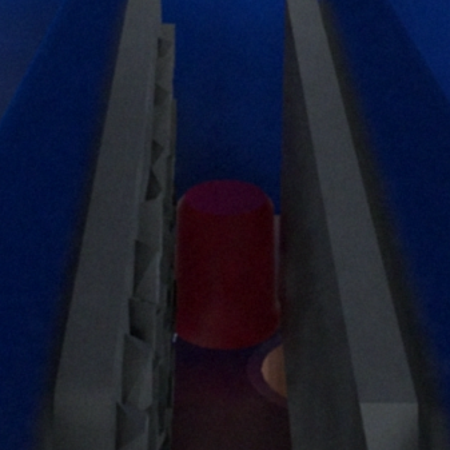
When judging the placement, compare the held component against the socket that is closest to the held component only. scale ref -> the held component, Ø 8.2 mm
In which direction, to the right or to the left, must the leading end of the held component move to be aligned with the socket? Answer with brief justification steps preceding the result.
Leading end at (224,319), socket at (339,370)
Gap along the axis ≈ 4.3 mm
Pushed straight in, it lands at (224,370)
Its miss has a component of 114.9 px to the left
Scale that way ≈ 13.35 px/mm
Offset = 114.9 / 13.35 = 8.6 mm
Final answer: right
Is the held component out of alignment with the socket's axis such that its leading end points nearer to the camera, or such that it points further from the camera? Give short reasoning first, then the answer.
Leading end at (224,319)
10 mm back along its center line: (225,197)
If it were straight, that would be at (224,193)
The difference has a component of 3.5 px nearer to the camera
At about 5.23 px/mm, that's 3.5 / 5.23 = 0.7 mm
Its rear end leans asin(0.7 / 10) = 4° that way, so its leading end points further from the camera
Final answer: further
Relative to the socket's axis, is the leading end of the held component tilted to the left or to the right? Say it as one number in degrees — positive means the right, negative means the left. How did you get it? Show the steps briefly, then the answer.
Leading end at (224,319)
10 mm back along its center line: (225,197)
If it were straight, that would be at (224,193)
The difference has a component of 1.5 px to the right
At about 14.1 px/mm, that's 1.5 / 14.1 = 0.1 mm
Its rear end leans asin(0.1 / 10) = 1° that way, so its leading end points to the left
Final answer: -1
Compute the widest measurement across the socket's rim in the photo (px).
156 px
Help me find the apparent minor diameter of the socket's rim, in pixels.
76 px
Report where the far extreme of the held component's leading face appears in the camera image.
(227,291)
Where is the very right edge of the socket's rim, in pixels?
(418,372)
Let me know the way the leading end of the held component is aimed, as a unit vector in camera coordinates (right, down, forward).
[0.01, 0.90, 0.43]
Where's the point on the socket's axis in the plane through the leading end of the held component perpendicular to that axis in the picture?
(341,318)
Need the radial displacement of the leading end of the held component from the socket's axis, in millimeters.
8.6 mm
